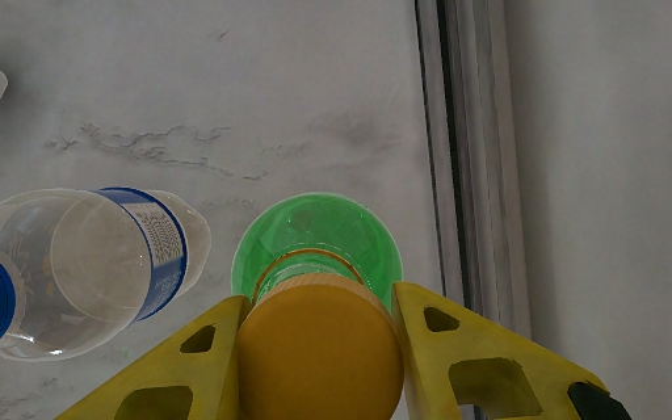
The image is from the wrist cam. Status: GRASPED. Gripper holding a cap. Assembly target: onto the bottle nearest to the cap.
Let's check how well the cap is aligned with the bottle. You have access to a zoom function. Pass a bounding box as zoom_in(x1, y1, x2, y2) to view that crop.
zoom_in(160, 130, 450, 420)
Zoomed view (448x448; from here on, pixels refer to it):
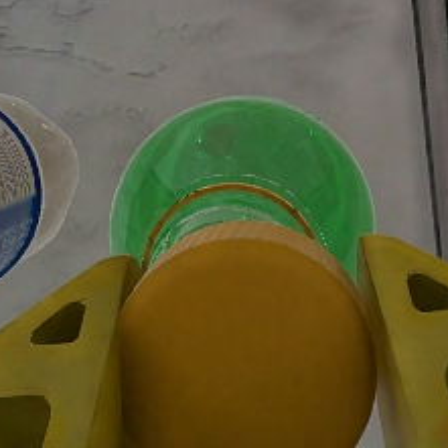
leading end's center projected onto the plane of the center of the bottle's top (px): [252, 297]
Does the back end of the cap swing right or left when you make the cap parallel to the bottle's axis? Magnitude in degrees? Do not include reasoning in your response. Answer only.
right, 0.8 deg
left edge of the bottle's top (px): [143, 292]
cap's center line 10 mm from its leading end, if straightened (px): [243, 370]
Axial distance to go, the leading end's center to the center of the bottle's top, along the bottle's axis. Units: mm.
Hard to tell when looking along the axis: about 12 to 26 mm. A look from the side would help.
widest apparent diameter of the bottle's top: 167 px
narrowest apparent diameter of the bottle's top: 162 px
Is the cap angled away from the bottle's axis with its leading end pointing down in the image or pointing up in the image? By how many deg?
down, 1.1 deg
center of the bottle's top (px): [227, 292]
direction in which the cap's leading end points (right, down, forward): [0.02, -0.01, 1.00]
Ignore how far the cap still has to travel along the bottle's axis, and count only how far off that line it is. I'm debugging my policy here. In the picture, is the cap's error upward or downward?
Downward
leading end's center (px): [246, 342]
